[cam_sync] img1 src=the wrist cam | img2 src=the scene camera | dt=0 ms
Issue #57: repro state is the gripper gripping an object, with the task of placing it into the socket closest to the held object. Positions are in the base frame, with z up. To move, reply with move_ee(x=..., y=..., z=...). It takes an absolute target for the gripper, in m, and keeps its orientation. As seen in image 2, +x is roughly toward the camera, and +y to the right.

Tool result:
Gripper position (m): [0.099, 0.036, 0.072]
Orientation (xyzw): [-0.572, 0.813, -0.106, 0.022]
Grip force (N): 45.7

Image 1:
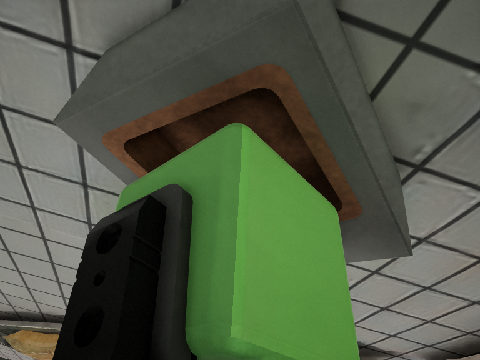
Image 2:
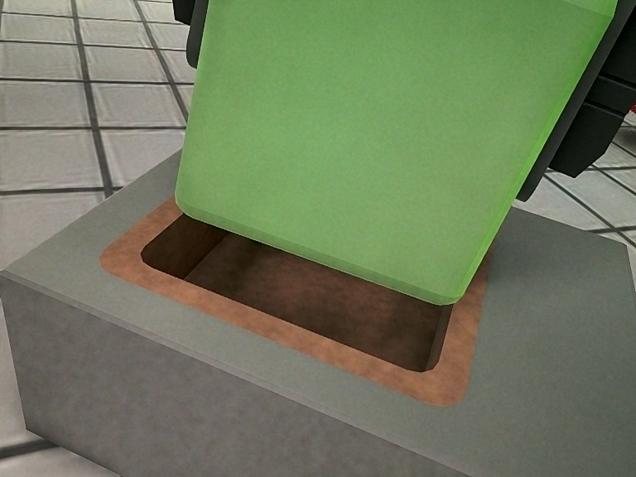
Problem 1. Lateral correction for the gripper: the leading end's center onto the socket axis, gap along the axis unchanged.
move_ee(x=0.099, y=0.036, z=0.072)
